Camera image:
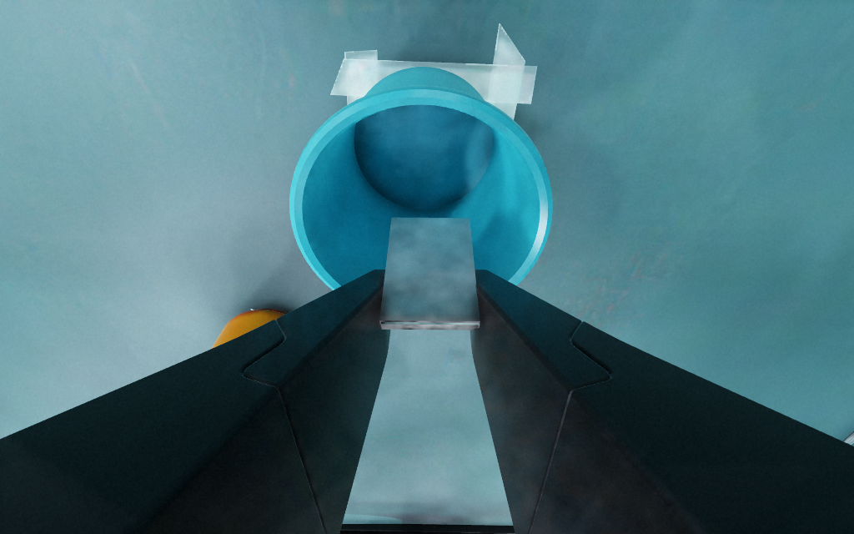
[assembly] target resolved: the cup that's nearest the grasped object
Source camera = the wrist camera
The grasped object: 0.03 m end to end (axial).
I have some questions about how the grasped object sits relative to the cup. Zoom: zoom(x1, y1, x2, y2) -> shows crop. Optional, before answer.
zoom(250, 60, 660, 470)
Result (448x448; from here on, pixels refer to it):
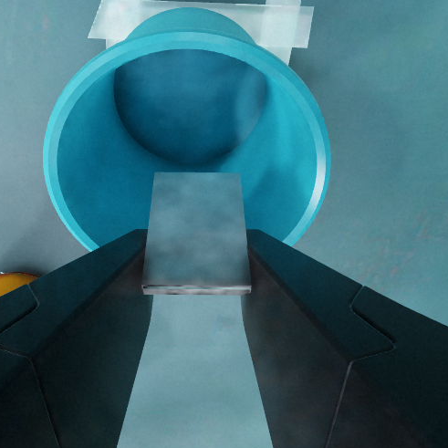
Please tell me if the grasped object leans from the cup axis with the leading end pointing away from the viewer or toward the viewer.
toward
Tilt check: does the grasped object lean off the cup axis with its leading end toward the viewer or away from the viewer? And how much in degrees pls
toward, 10 degrees
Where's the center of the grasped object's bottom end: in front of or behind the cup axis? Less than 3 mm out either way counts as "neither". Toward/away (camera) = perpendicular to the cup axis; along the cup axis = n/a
behind
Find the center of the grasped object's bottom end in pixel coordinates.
[196, 215]
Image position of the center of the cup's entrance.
[187, 185]
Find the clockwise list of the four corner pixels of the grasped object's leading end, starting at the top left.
[154, 171], [239, 171], [231, 251], [161, 250]
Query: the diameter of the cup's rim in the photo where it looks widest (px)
266 px
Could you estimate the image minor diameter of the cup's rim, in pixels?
230 px
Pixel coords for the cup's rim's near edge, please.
[186, 46]
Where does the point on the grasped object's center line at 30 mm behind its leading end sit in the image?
[196, 326]
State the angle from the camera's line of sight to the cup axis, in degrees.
31 degrees
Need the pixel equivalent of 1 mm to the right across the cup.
4.2
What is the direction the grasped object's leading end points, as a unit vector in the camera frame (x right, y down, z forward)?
[0.01, -0.73, 0.68]
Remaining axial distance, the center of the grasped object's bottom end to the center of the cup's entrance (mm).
3.9 mm
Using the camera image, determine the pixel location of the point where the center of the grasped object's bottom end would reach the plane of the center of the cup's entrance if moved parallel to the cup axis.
[196, 206]
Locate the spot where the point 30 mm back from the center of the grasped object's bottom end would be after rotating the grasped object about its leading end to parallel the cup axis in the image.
[197, 309]
